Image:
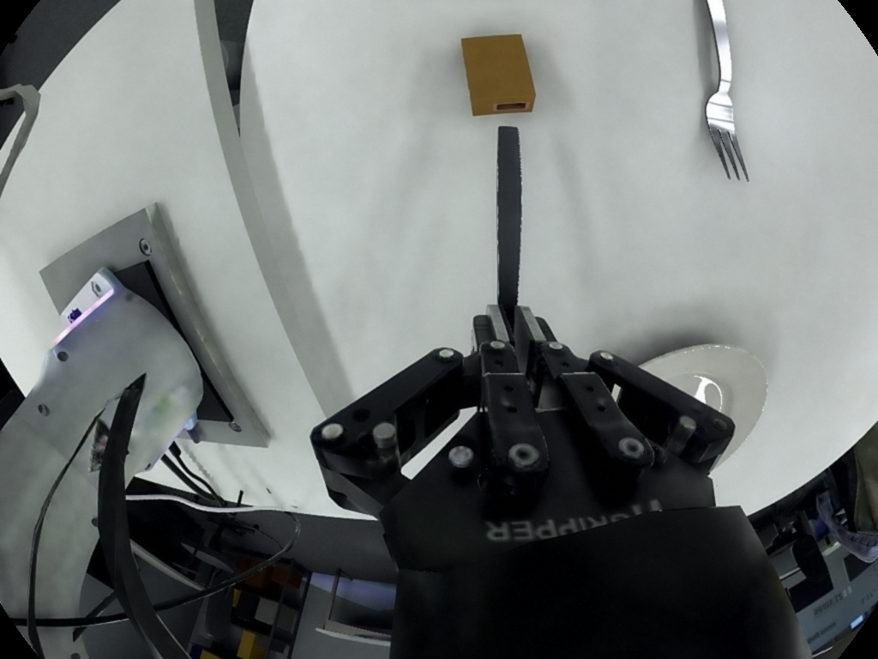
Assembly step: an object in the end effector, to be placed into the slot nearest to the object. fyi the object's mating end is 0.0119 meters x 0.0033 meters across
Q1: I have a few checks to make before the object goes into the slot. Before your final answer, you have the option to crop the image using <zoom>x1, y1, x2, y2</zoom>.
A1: <zoom>430, 60, 590, 220</zoom>
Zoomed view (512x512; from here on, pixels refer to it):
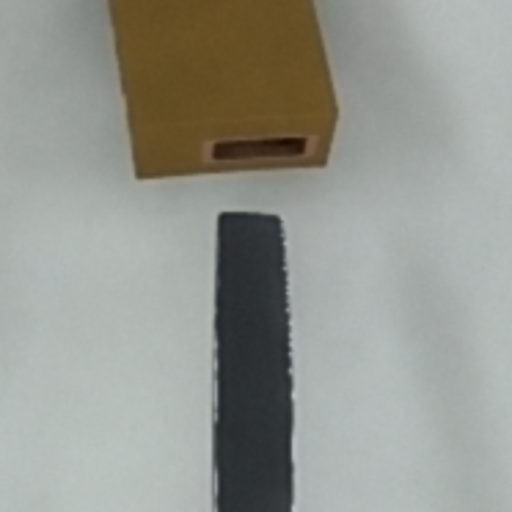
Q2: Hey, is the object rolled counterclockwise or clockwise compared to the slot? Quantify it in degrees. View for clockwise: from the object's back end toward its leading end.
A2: Clockwise, 5°
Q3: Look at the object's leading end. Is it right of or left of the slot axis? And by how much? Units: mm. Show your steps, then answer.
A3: Leading end at (249, 216), slot at (259, 148)
Gap along the axis ≈ 14.1 mm
Pushed straight in, it lands at (236, 141)
Its miss has a component of 21.4 px left
Scale that way ≈ 6.25 px/mm
Offset = 21.4 / 6.25 = 3.4 mm
Final answer: Left, 3.4 mm
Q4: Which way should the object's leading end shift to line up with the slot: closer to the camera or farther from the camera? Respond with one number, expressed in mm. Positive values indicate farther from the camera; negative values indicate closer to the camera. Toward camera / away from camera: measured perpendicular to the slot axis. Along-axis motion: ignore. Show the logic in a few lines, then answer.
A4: Leading end at (249, 216), slot at (259, 148)
Gap along the axis ≈ 14.1 mm
Pushed straight in, it lands at (236, 141)
Its miss has a component of 10.0 px closer to the camera
Scale that way ≈ 2.89 px/mm
Offset = 10.0 / 2.89 = 3.5 mm
Final answer: +3.5
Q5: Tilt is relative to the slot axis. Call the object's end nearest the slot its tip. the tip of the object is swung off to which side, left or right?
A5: right
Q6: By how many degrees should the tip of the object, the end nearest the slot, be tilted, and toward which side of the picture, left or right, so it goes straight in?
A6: 7° to the left
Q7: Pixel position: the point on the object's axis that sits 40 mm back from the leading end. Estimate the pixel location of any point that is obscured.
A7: (253, 457)
